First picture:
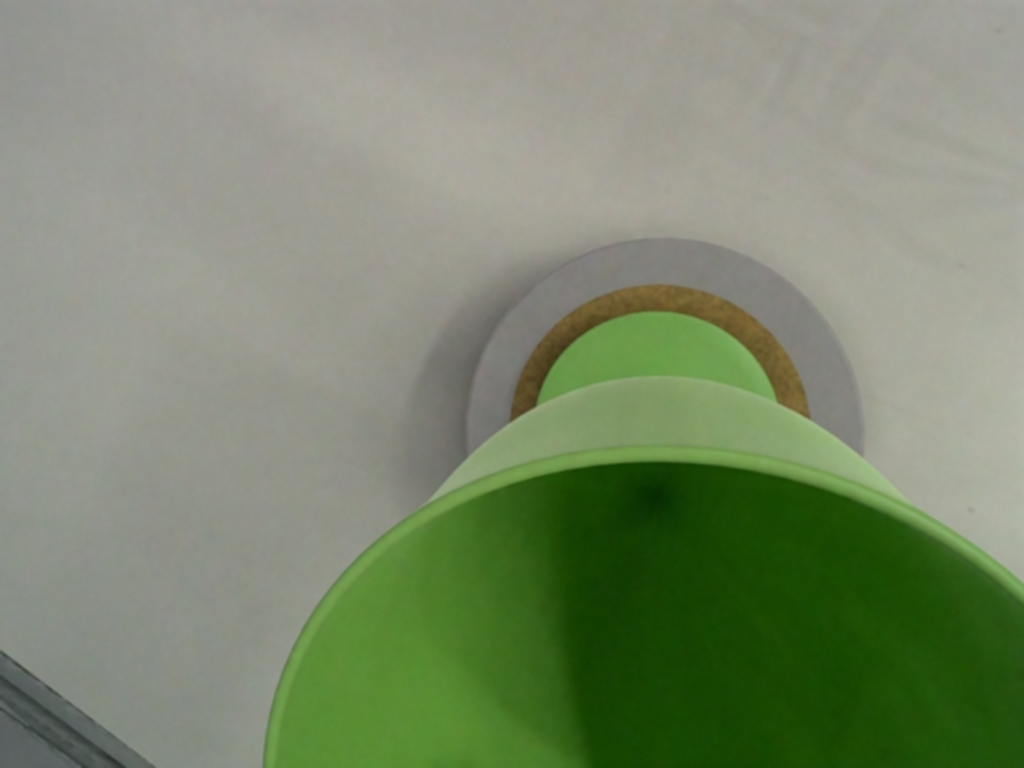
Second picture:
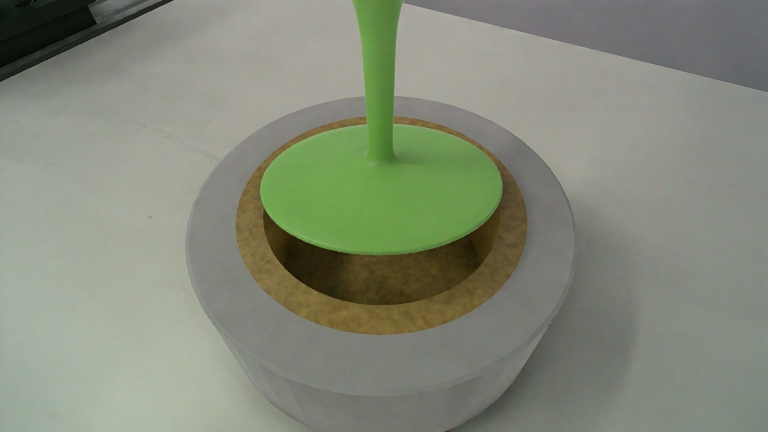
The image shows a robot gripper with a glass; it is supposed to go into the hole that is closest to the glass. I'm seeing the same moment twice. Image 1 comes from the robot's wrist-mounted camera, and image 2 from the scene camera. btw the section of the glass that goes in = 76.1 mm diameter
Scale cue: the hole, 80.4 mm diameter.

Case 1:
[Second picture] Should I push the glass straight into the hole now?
No. Tilt the glass's tail end 12.3° towards the camera, pivoting on its leading end. Then guide it straight in.
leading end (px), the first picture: (653, 431)
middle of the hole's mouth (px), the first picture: (654, 431)
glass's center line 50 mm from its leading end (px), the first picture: (654, 480)
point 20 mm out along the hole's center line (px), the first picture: (653, 434)
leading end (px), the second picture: (381, 178)
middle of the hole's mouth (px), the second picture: (381, 201)
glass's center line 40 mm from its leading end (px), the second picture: (378, 50)
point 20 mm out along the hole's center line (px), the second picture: (381, 157)
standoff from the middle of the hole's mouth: 12 mm
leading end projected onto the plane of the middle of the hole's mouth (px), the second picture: (381, 202)
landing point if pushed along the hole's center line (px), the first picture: (654, 430)
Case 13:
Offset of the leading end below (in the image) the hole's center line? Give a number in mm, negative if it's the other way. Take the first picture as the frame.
-1
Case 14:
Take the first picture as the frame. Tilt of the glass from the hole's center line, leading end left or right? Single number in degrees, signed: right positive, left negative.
-1.2
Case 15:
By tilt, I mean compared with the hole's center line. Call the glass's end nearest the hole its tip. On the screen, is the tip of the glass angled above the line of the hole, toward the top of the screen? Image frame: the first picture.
Yes
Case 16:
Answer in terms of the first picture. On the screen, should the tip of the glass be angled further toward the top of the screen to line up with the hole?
No
